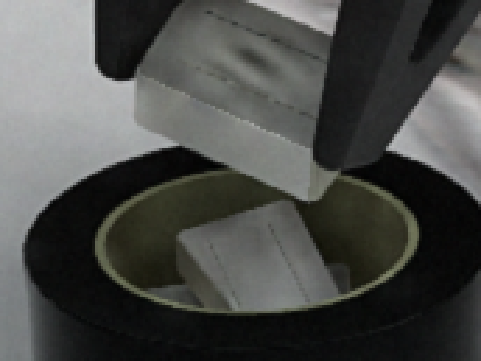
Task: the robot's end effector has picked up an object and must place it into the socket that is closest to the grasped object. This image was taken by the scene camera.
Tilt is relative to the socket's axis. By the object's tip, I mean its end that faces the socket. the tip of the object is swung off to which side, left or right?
left
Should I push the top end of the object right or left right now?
Left
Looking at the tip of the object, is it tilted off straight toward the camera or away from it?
Away
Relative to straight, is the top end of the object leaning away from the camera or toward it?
It leans 14 degrees toward the camera.
